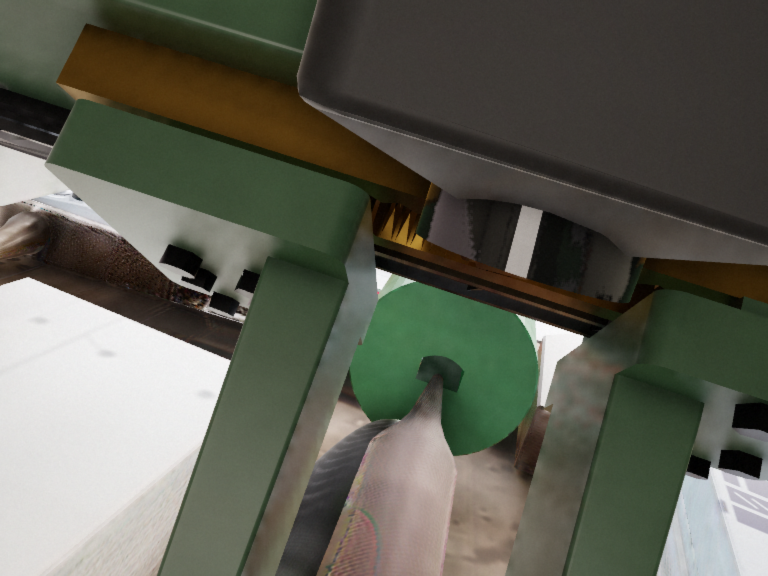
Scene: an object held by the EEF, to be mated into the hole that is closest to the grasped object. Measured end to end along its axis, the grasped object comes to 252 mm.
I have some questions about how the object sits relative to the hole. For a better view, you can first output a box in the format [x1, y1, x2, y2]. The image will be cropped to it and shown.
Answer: [410, 340, 510, 440]
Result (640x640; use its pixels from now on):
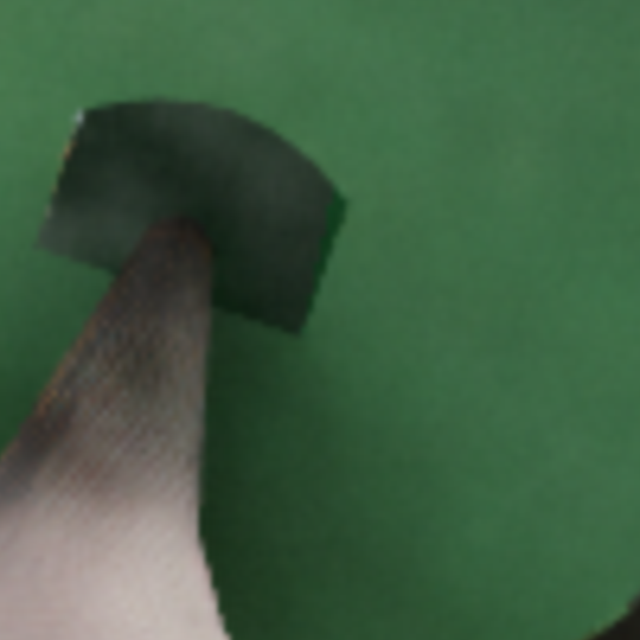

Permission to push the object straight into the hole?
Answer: Yes. It's lined up and straight, so push it straight in.

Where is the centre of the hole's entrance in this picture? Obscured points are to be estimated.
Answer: (198, 201)

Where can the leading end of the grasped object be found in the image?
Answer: (181, 237)

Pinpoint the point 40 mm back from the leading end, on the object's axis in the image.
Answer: (65, 615)

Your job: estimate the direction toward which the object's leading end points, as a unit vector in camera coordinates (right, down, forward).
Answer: [0.19, -0.27, 0.95]

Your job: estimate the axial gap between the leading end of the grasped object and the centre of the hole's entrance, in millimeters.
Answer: 1 mm

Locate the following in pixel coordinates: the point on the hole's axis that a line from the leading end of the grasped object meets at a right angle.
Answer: (195, 209)

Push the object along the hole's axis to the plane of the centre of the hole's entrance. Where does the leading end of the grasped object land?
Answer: (183, 229)
